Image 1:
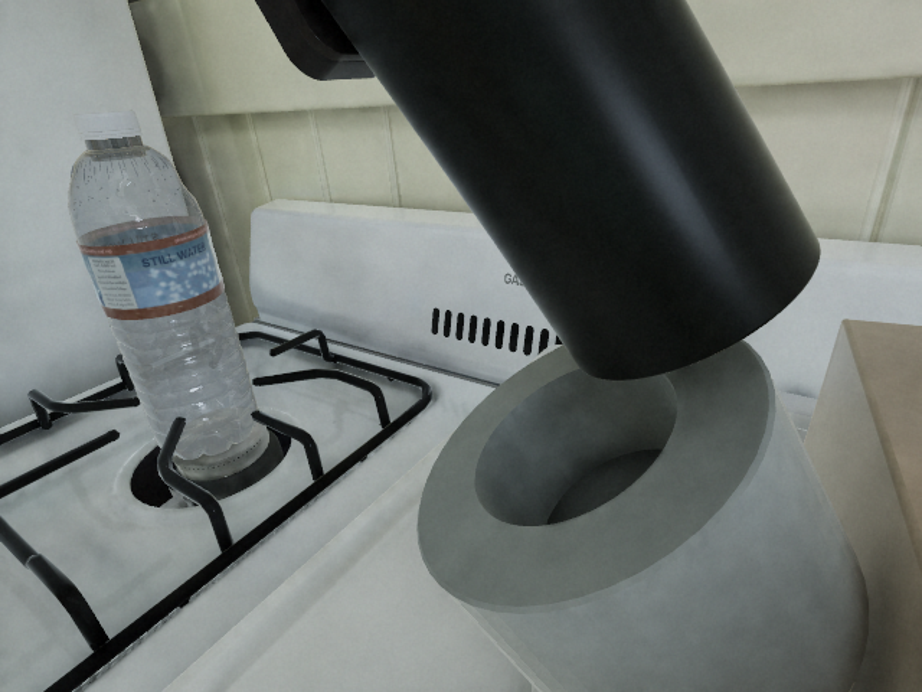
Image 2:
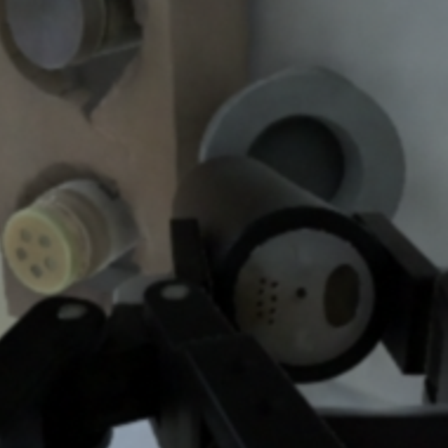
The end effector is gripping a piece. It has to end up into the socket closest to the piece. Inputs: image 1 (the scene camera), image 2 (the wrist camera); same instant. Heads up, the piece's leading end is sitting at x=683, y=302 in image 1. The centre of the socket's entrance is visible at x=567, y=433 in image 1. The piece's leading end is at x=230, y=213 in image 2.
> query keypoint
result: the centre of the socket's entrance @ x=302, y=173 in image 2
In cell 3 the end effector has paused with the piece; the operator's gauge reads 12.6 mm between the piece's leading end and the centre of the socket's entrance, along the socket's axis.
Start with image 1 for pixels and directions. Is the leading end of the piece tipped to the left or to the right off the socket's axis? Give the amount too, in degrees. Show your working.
Leading end at x=683, y=302
50 mm back along its center line: x=515, y=30
If it were straight, that would be at x=534, y=12
The difference has a component of 21.2 px to the left
At about 7.7 px/mm, that's 21.2 / 7.7 = 2.8 mm
Its tail end leans asin(2.8 / 50) = 3° that way, so its leading end points to the right
So: right, 3 degrees
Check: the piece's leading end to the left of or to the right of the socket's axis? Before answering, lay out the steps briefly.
Leading end at x=683, y=302, socket at x=567, y=433
Gap along the axis ≈ 12.6 mm
Pushed straight in, it lands at x=712, y=358
Its miss has a component of 163.3 px to the right
Scale that way ≈ 5.6 px/mm
Offset = 163.3 / 5.6 = 29.2 mm
So: right
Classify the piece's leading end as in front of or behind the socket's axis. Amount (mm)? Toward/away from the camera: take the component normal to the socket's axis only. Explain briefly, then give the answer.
Leading end at x=683, y=302, socket at x=567, y=433
Gap along the axis ≈ 12.6 mm
Pushed straight in, it lands at x=712, y=358
Its miss has a component of 1.2 px toward the viewer
Scale that way ≈ 3.17 px/mm
Offset = 1.2 / 3.17 = 0.4 mm
So: in front, 0.4 mm
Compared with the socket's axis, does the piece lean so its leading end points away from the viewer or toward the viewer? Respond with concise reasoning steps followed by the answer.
If it were straight, the piece would be seen about 62° from end-on
It's seen about 65° from end-on
Its tail end leans 65 - 62 = 3° away from the viewer, so its leading end points toward the viewer
So: toward
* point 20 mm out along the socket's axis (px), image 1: x=512, y=354
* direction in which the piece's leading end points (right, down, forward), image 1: [0.60, 0.76, 0.27]
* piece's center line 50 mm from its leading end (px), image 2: x=259, y=250
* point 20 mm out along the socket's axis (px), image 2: x=314, y=179
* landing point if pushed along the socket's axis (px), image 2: x=228, y=208
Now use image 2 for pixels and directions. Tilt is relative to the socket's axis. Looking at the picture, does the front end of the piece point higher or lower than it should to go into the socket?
higher
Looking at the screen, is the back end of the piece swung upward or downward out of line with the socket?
downward
